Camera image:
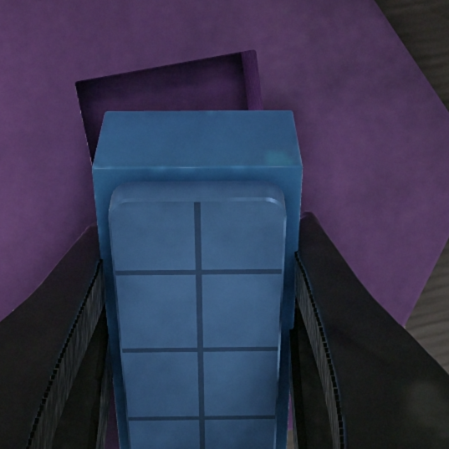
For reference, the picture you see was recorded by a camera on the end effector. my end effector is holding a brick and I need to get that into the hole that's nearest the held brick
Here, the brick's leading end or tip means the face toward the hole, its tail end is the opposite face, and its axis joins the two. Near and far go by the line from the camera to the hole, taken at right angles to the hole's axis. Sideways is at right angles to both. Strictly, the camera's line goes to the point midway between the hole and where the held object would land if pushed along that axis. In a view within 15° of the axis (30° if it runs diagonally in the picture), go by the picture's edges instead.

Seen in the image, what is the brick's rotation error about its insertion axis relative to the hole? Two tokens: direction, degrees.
clockwise 7
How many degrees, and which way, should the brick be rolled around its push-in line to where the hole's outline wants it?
7° counterclockwise.
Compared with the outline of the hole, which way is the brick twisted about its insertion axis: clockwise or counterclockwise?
It's twisted clockwise.
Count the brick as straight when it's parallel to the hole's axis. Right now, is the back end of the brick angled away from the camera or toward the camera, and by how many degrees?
Away from the camera, 7 degrees
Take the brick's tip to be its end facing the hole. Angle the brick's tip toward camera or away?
away
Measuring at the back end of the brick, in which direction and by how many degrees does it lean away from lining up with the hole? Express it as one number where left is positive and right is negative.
+14°
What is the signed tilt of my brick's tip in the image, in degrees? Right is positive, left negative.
14°
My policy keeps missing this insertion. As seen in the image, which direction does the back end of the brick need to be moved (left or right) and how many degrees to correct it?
Right, 14 degrees
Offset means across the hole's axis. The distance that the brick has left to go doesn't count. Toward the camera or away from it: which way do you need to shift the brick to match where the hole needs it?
Toward
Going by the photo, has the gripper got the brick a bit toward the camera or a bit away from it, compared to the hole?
A bit away from the camera, 3.0 mm.
